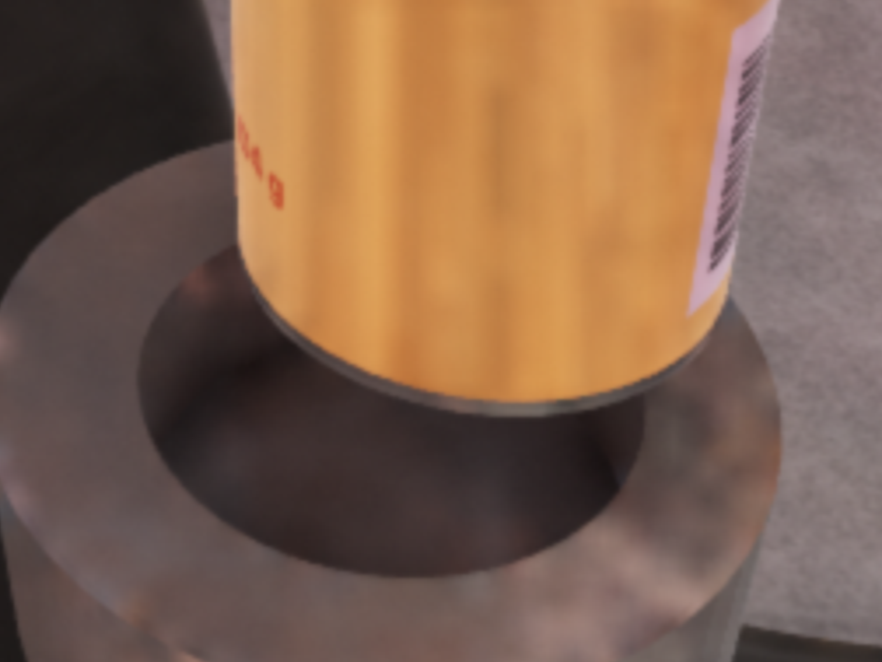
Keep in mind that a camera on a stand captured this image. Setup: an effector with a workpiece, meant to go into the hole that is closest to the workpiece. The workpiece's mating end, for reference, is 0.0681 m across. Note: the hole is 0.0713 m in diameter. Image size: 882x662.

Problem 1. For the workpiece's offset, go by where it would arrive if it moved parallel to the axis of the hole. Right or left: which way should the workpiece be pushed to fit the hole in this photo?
It should be pushed to the left.
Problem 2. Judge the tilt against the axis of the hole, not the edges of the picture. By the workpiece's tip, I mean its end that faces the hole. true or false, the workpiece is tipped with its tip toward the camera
true
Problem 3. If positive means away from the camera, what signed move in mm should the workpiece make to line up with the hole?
-9.7 mm
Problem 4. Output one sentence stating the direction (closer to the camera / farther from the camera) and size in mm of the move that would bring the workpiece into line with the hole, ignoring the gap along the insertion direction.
Move it 9.7 mm closer to the camera.
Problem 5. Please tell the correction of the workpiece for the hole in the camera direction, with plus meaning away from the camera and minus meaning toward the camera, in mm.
-9.7 mm
